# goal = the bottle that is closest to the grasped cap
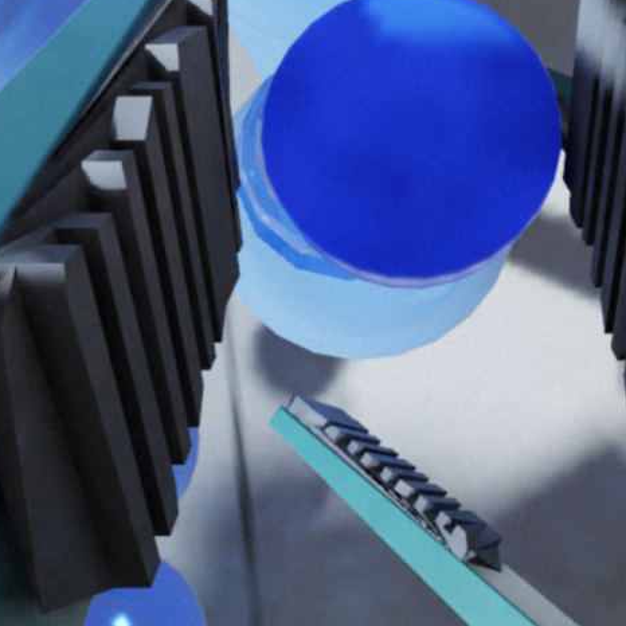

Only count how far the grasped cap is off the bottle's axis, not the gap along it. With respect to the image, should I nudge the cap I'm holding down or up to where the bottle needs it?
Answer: up
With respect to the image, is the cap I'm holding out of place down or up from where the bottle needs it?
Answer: down
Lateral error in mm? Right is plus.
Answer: 7.9 mm
